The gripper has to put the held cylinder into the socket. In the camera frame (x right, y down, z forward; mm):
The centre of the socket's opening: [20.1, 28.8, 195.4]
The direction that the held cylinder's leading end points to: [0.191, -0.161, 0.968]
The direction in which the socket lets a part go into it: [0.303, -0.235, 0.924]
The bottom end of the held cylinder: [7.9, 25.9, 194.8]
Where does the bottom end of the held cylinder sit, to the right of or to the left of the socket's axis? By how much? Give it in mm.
left, 12 mm
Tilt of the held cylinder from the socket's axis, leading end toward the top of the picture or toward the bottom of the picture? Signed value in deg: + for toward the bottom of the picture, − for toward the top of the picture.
5
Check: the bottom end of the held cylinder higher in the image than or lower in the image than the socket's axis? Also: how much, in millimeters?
higher, 3 mm
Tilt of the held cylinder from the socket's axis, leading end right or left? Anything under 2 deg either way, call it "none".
left
